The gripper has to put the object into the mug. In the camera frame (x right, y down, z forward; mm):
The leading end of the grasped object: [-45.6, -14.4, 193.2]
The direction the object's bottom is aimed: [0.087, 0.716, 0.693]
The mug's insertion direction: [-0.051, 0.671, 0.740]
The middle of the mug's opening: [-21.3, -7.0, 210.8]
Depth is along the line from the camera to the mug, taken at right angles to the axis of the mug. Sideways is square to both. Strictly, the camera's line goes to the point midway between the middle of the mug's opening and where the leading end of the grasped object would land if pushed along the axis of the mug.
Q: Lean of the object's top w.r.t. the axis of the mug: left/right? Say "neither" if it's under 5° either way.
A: Left

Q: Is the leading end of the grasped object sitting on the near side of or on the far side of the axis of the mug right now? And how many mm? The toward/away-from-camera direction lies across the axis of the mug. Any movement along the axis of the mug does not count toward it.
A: Near side, 1.7 mm

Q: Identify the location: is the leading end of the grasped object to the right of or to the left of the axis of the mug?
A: Left

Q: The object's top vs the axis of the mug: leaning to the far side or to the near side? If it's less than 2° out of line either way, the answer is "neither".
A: Far side
